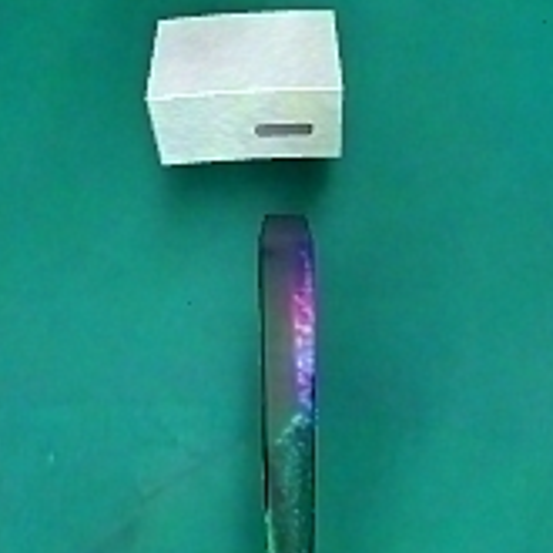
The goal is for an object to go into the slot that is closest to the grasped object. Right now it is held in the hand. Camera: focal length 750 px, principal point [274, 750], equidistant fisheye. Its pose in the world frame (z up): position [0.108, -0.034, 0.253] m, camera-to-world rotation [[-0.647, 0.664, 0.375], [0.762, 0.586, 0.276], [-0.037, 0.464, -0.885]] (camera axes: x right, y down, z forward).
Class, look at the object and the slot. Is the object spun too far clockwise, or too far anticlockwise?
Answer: clockwise
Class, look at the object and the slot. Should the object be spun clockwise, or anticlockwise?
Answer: anticlockwise
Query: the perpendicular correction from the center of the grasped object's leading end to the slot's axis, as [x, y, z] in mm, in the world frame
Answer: [-0.2, 0.2, 0.0]
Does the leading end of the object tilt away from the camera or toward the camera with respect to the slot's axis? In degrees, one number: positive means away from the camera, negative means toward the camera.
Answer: -10
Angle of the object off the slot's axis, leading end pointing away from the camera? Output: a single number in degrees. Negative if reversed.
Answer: -10
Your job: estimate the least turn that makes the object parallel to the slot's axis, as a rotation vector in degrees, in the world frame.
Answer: [7, -8, 0]
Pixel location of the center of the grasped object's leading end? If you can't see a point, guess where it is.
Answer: [285, 216]
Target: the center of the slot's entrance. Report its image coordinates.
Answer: [283, 129]
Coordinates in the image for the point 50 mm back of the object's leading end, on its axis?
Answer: [288, 400]
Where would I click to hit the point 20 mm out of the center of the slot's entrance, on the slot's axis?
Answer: [285, 176]
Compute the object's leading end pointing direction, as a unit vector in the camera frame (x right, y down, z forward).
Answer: [-0.01, -0.99, -0.12]
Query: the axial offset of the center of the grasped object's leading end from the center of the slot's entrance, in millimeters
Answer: 35.2 mm
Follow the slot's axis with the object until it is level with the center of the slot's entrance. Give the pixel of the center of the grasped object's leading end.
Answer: [283, 130]
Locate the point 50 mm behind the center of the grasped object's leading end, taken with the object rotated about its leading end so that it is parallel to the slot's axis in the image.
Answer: [289, 382]
